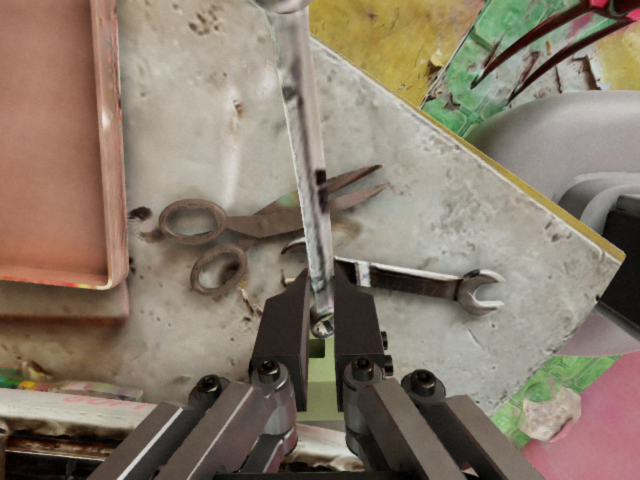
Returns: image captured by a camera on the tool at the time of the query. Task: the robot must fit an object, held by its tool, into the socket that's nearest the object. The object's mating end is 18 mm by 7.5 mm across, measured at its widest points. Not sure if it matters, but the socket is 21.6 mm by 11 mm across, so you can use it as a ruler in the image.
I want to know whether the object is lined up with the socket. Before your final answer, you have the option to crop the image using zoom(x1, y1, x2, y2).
zoom(200, 140, 430, 370)
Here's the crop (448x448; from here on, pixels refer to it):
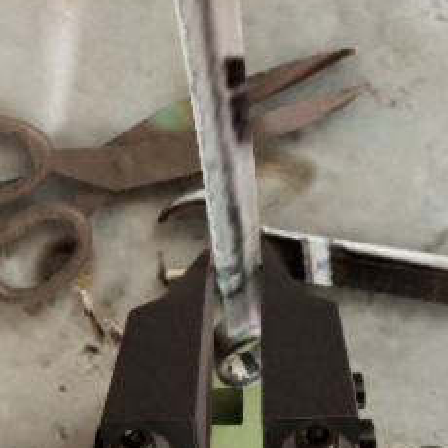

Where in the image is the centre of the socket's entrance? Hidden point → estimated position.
[202, 406]

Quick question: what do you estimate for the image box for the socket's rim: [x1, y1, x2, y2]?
[158, 387, 243, 426]

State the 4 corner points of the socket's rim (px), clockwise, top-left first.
[162, 389], [243, 387], [243, 424], [158, 426]

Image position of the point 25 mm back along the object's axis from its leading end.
[240, 299]

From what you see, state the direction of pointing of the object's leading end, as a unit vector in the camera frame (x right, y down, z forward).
[0.10, 0.78, 0.61]

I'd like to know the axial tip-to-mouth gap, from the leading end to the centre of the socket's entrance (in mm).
20

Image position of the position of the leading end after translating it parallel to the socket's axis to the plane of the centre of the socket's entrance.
[254, 419]

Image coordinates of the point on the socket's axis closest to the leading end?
[193, 359]

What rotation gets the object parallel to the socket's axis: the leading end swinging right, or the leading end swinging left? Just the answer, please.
left

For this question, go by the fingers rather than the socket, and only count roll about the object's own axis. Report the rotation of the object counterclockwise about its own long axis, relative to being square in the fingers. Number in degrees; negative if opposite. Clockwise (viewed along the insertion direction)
+24.3

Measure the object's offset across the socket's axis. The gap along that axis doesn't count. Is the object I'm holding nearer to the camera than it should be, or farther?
It's nearer than it should be.

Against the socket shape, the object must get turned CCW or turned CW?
CW

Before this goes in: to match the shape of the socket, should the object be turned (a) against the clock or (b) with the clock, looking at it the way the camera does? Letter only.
b

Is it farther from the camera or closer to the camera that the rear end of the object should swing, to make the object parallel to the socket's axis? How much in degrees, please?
1.3 deg closer

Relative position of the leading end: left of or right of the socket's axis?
right

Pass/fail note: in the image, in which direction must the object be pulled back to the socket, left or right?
Left

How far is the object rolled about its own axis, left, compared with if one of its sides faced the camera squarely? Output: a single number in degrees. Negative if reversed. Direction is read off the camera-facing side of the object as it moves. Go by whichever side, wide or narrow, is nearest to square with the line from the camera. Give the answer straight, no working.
-18.4
